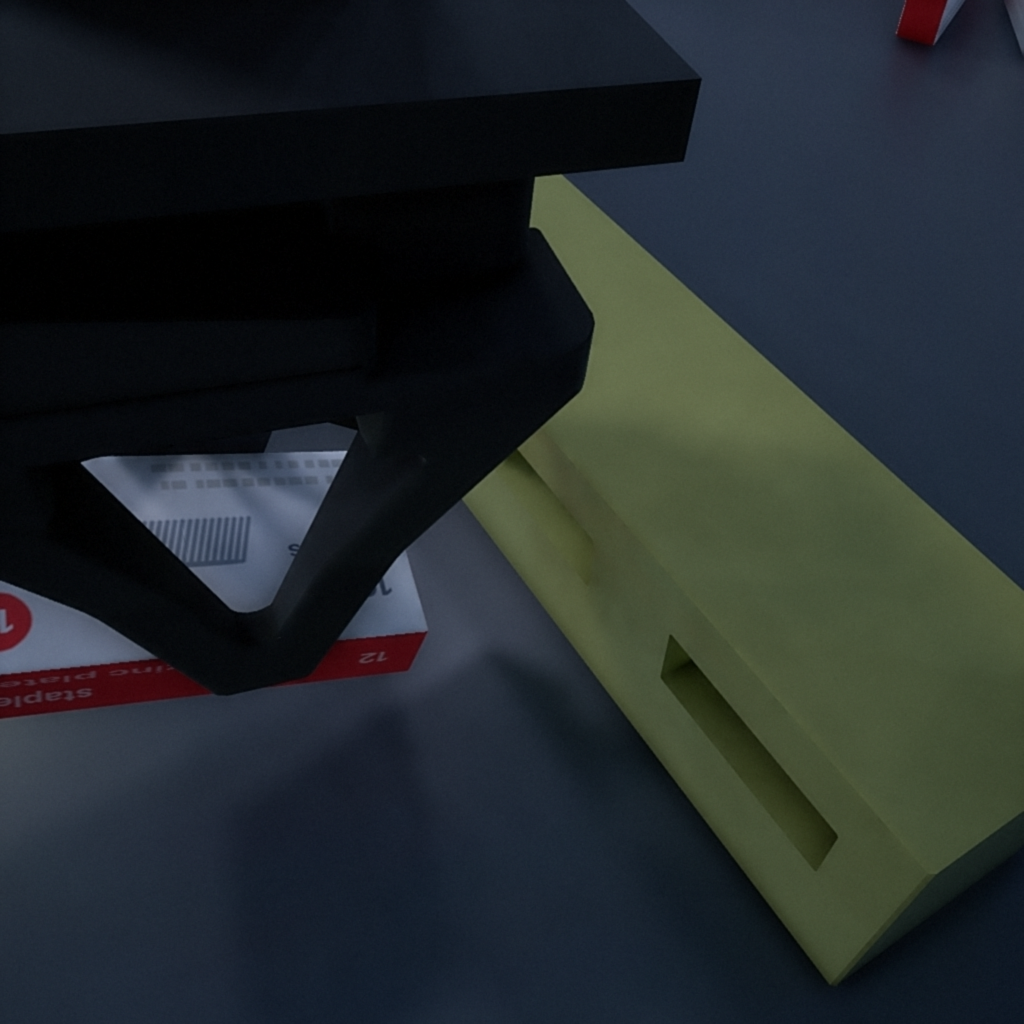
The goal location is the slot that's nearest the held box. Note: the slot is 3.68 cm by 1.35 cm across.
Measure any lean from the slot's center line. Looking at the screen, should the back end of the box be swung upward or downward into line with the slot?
downward
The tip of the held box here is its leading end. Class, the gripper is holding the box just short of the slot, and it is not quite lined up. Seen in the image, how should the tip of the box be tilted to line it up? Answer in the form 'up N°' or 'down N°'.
up 21°
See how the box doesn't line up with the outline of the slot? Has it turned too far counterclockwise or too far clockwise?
clockwise
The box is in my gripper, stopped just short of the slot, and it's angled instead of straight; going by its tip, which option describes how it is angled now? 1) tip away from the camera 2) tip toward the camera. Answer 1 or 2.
1
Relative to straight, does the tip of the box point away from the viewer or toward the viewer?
away
